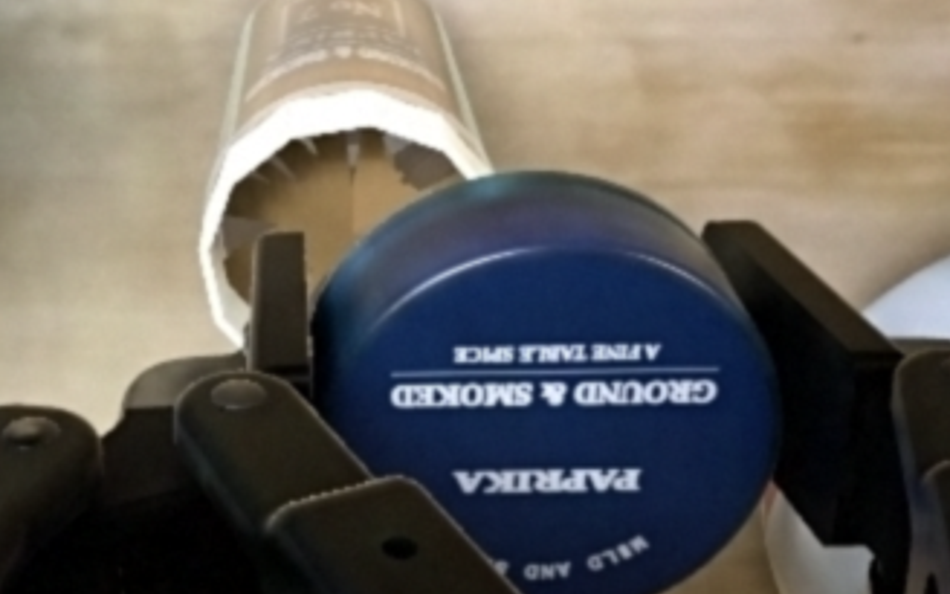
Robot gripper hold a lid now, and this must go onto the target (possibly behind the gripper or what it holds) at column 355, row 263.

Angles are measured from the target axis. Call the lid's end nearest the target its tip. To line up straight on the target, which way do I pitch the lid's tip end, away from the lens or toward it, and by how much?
Away from the lens, 5°
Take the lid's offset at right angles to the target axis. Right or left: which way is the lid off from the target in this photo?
It's off to the right.
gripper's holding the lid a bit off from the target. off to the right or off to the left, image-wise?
to the right
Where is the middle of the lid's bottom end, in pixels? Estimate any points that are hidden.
[519, 365]
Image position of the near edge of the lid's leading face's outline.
[487, 173]
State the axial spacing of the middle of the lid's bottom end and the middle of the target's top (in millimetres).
34.9 mm
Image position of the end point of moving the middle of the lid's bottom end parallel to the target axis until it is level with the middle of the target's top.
[481, 243]
